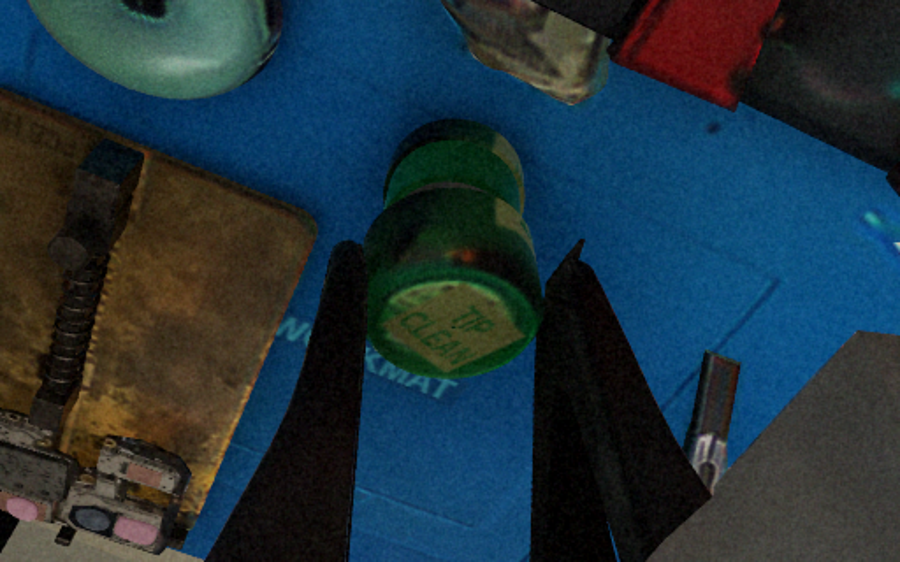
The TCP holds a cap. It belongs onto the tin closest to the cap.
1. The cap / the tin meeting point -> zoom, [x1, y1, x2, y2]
[270, 80, 590, 400]
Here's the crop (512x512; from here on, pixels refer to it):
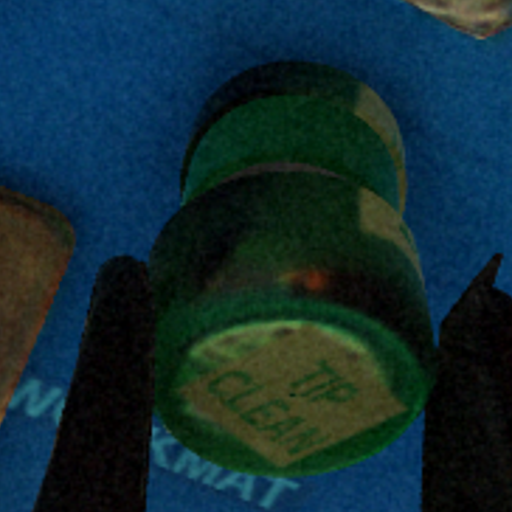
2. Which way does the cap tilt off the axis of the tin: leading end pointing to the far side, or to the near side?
near side
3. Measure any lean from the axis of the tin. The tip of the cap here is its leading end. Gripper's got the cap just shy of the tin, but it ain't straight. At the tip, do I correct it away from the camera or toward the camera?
Away
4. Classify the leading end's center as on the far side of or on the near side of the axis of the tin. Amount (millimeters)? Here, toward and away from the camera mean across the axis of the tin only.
near side, 2.1 mm
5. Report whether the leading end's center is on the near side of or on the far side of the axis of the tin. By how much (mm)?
near side, 2.1 mm
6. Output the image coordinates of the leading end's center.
(283, 278)
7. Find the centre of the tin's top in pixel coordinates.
(286, 251)
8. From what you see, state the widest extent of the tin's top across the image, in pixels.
228 px
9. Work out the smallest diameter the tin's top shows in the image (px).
190 px
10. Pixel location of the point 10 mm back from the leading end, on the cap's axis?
(288, 344)
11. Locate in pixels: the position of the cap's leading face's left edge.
(146, 276)
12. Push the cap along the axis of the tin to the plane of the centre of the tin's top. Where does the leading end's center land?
(287, 235)
